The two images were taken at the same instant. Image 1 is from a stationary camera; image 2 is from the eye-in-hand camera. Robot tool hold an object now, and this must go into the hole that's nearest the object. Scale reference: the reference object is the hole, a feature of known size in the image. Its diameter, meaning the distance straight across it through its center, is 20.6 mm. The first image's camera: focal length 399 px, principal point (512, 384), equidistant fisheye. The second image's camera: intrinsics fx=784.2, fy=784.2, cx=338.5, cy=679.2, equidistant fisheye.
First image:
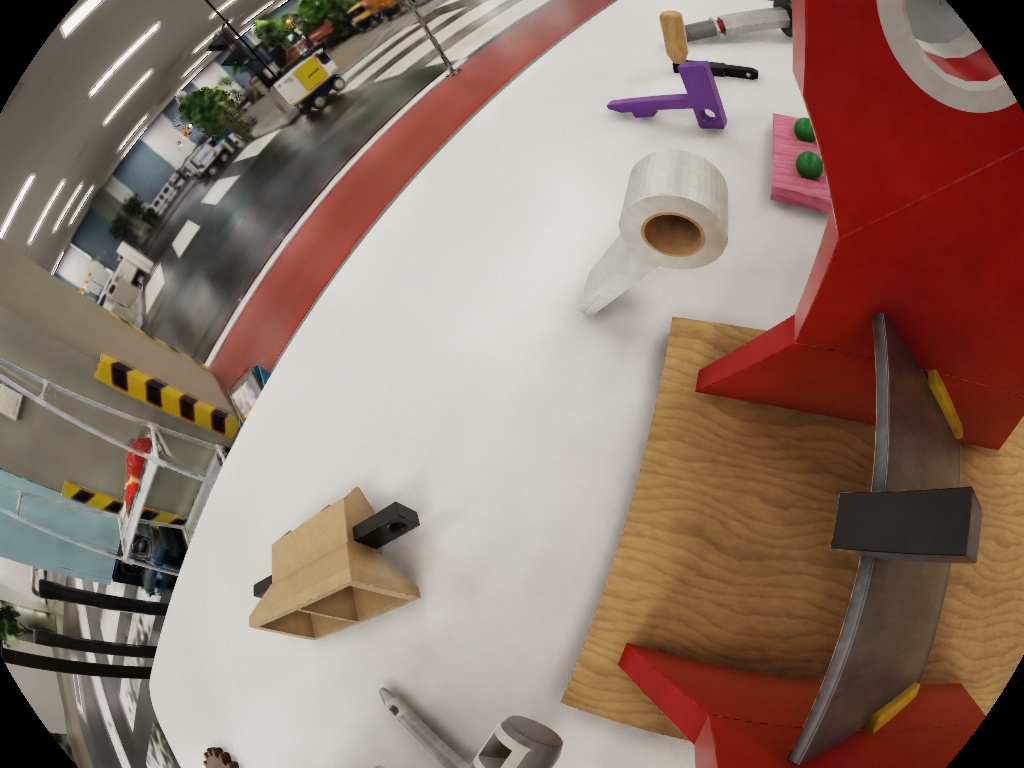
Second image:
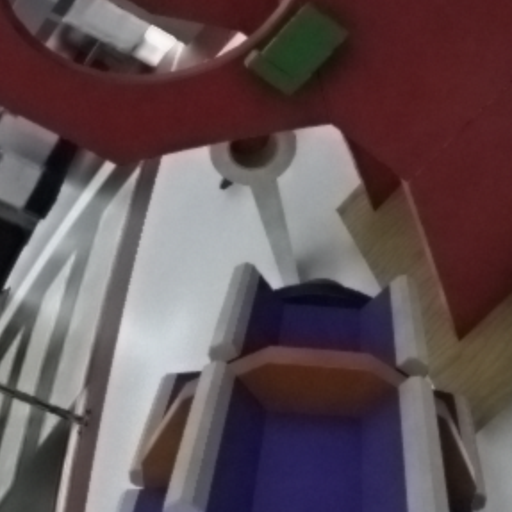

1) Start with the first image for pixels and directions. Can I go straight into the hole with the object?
No. Swing the object's back end 8° to the right and 11° further from the camera, pivoting on its leading end. Shift the object 1 mm further from the camera. Then push it straight in.
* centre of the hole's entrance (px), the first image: (672, 235)
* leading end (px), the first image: (535, 730)
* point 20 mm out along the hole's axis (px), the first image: (666, 280)
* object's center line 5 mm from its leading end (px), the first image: (527, 743)
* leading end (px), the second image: (321, 305)
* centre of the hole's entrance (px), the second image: (253, 147)
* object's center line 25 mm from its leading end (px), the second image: (318, 346)
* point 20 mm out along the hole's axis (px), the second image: (259, 160)
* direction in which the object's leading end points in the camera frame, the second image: [0.02, -0.80, 0.60]
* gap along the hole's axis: 160 mm
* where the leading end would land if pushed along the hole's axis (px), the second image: (252, 146)
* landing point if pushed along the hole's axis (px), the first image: (673, 234)
